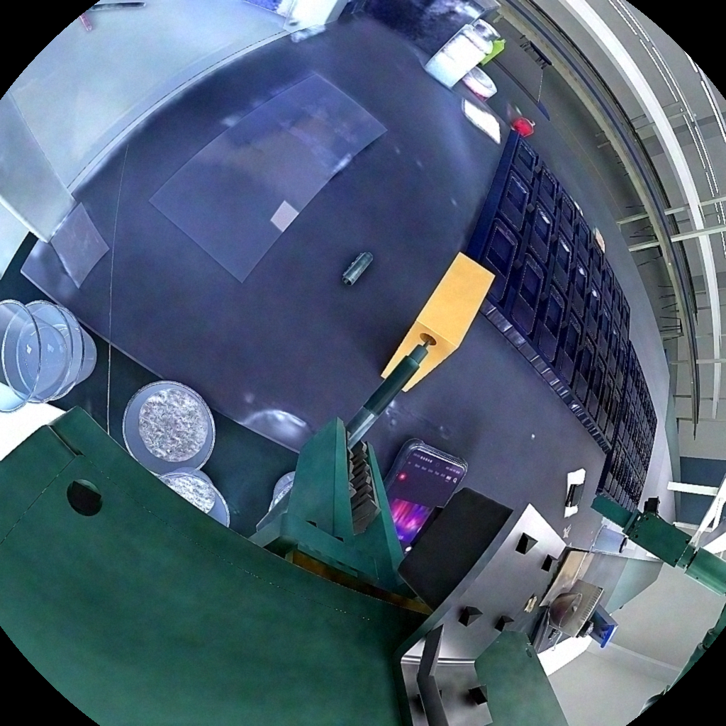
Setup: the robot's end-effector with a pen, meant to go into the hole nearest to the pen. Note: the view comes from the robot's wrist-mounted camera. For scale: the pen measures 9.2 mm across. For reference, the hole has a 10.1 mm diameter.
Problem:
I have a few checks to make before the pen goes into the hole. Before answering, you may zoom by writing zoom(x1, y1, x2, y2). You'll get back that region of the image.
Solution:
zoom(370, 300, 480, 410)
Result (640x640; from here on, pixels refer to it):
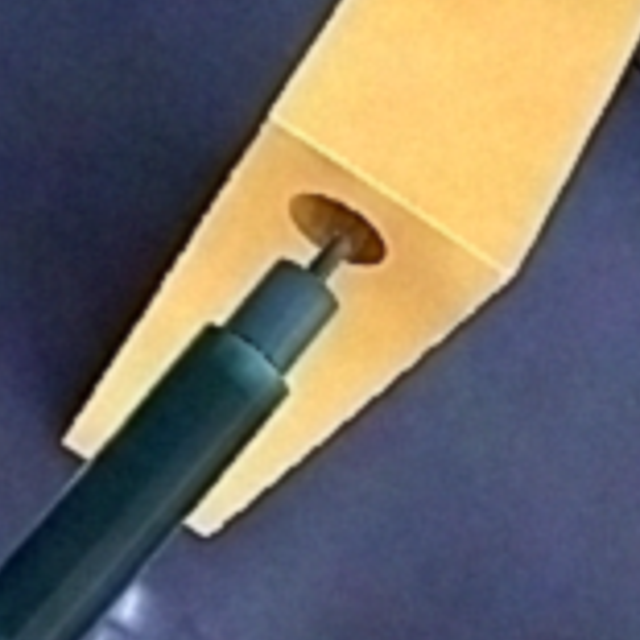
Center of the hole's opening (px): (336, 230)
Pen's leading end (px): (346, 237)
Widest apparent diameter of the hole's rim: 111 px
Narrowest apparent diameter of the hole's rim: 51 px
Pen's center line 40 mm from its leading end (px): (41, 603)
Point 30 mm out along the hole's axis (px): (169, 500)
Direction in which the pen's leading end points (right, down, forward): [0.65, -0.74, 0.16]
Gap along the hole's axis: 5 mm
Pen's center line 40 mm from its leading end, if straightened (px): (98, 634)
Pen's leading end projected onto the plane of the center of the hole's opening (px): (373, 191)
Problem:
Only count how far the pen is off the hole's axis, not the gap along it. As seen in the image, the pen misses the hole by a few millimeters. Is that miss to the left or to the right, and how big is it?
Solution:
To the right, 1 mm
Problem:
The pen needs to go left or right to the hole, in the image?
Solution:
Left
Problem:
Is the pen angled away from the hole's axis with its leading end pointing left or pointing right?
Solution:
Right
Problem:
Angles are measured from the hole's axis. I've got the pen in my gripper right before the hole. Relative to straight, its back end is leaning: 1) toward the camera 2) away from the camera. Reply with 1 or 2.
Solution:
2
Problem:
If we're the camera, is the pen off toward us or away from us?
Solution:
toward us
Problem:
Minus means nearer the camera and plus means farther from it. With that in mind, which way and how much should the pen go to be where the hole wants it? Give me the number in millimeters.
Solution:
+10 mm
